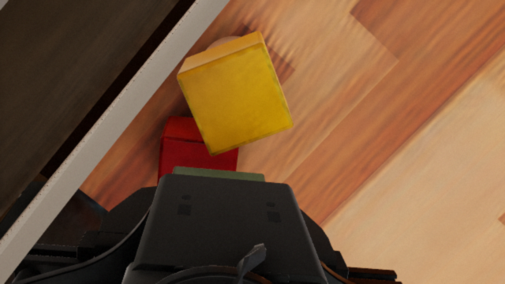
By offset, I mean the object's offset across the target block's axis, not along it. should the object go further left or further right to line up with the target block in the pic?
further left
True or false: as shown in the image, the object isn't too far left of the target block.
True
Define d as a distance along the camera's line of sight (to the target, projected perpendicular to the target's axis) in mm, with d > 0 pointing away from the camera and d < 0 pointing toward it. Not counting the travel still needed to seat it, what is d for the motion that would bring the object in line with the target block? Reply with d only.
3
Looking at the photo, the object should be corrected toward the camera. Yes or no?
No
